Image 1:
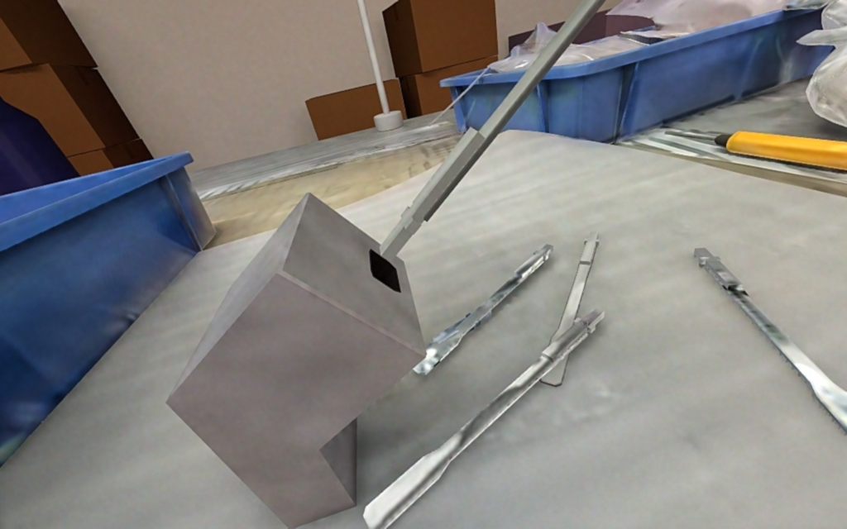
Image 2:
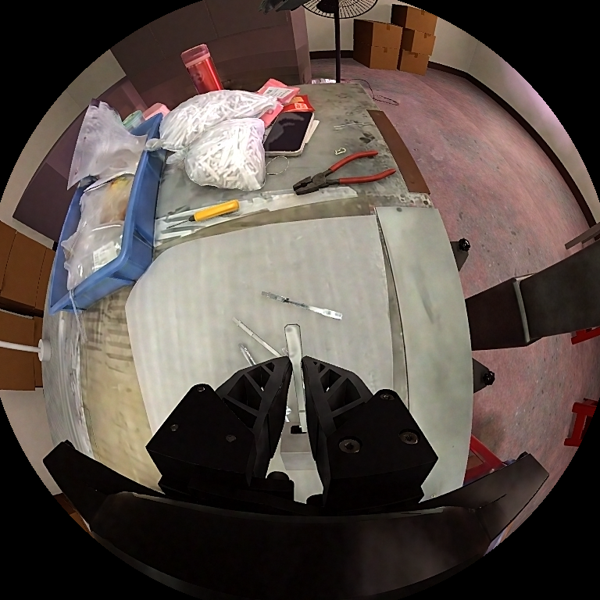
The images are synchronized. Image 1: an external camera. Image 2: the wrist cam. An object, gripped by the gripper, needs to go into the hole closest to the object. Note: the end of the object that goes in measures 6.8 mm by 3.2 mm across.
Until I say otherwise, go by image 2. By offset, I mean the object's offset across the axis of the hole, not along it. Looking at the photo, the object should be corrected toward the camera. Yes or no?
No
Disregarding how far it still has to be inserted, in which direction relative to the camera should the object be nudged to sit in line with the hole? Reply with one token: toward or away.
away
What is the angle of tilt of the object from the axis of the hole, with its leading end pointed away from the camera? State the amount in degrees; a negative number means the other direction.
6
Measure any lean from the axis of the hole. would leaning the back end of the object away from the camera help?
yes
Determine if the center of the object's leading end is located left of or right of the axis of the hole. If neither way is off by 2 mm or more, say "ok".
Right
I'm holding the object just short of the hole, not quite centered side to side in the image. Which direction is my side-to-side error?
Rightward.
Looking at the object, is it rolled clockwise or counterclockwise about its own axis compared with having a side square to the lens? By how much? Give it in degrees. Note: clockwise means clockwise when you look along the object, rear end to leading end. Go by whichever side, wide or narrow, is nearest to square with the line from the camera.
Can't tell exactly from this view: somewhere between 17 degrees clockwise and 21 degrees counterclockwise. A closer look or another angle would help.
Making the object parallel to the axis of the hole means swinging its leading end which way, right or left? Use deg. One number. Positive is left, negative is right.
0
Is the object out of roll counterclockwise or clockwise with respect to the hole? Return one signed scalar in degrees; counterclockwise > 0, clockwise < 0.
2
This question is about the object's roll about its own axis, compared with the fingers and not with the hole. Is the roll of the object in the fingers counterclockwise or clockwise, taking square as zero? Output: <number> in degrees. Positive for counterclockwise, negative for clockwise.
3
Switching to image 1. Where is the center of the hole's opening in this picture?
(384, 270)
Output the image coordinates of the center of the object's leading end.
(385, 254)
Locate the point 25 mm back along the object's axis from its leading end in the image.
(459, 160)
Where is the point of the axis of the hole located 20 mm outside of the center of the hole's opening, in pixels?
(441, 212)
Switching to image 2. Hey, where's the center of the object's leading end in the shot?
(304, 430)
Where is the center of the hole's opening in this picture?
(298, 429)
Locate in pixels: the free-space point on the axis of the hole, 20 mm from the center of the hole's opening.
(296, 415)
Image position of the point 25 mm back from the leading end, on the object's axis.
(302, 415)
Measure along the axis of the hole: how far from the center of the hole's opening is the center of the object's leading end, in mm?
5.6 mm
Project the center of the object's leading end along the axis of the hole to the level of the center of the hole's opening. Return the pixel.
(305, 434)
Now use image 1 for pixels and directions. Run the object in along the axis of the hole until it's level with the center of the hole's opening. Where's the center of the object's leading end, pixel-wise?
(368, 271)
